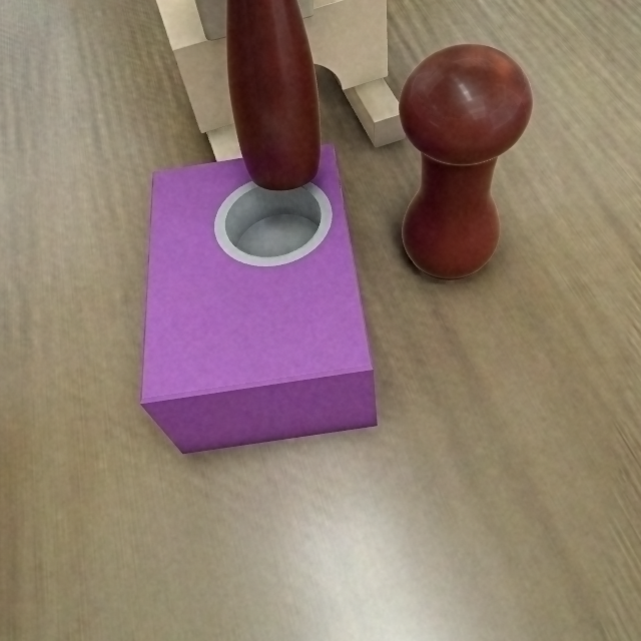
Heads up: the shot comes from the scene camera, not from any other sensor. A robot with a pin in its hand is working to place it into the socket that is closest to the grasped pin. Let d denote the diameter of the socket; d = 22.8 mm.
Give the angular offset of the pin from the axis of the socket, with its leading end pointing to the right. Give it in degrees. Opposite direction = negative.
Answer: -4
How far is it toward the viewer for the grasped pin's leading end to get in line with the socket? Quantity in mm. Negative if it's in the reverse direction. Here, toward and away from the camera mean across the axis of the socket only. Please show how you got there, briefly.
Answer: Leading end at (284, 172), socket at (272, 218)
Gap along the axis ≈ 4.4 mm
Pushed straight in, it lands at (287, 185)
Its miss has a component of 29.2 px away from the viewer
Scale that way ≈ 3.08 px/mm
Offset = 29.2 / 3.08 = 9.5 mm
Answer: 9.5
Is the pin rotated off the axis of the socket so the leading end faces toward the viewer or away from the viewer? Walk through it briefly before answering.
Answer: If it were straight, the pin would be seen about 47° from end-on
It's seen about 57° from end-on
Its top leans 57 - 47 = 10° away from the viewer, so its leading end points toward the viewer
Answer: toward
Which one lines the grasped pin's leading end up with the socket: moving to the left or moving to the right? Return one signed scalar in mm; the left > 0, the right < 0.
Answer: 5.1
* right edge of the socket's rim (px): (320, 207)
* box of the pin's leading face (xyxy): [249, 153, 319, 193]
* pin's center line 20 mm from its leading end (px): (273, 91)
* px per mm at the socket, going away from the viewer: 3.2
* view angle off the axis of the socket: 43°
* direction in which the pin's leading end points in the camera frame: [0.07, 0.69, 0.72]
